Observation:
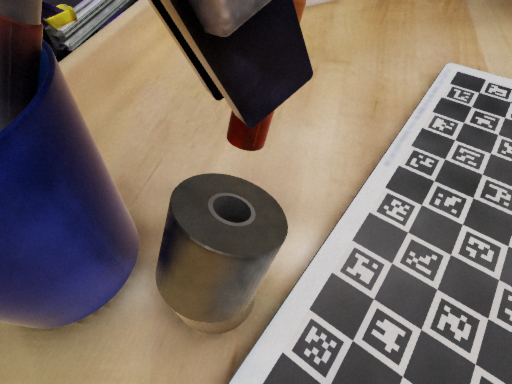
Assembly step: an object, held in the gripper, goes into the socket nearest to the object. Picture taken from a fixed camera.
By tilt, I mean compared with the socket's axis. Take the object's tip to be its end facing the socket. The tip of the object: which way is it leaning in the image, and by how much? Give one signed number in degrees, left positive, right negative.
-4°
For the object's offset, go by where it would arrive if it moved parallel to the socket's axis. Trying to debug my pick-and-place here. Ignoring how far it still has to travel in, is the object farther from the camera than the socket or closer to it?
Farther
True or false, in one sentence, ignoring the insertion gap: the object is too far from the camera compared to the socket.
True, it is too far from the camera.
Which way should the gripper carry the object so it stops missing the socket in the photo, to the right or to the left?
It should carry it to the right.
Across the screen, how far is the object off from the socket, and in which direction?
3.4 mm to the left
